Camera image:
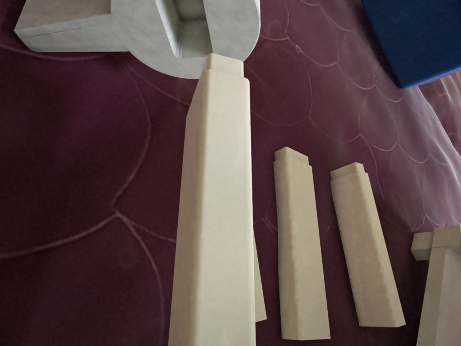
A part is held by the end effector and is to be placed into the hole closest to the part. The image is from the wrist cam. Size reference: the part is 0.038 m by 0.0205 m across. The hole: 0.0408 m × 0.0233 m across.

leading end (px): (215, 82)
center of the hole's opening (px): (186, 28)
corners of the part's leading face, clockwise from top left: (208, 52), (244, 61), (222, 107), (191, 101)
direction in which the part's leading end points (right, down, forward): [0.01, -0.91, 0.42]
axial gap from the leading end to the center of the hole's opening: 40.0 mm
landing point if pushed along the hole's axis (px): (218, 22)
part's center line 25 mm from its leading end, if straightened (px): (214, 128)

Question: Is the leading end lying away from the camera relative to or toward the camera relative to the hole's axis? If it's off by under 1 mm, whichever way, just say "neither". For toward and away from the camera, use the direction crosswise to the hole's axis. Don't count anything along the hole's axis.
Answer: toward

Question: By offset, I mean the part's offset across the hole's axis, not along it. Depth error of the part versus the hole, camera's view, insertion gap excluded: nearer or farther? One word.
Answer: nearer

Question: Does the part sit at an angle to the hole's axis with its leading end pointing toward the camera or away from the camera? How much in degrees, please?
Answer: 1° away

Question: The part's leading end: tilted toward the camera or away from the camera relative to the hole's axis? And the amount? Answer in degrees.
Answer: 1° away

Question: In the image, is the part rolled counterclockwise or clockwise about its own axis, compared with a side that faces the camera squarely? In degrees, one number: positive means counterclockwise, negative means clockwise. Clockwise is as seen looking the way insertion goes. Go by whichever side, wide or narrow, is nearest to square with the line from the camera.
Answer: -15

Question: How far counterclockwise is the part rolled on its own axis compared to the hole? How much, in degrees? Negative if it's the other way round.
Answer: -24

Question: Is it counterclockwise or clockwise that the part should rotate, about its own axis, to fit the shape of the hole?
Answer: counterclockwise
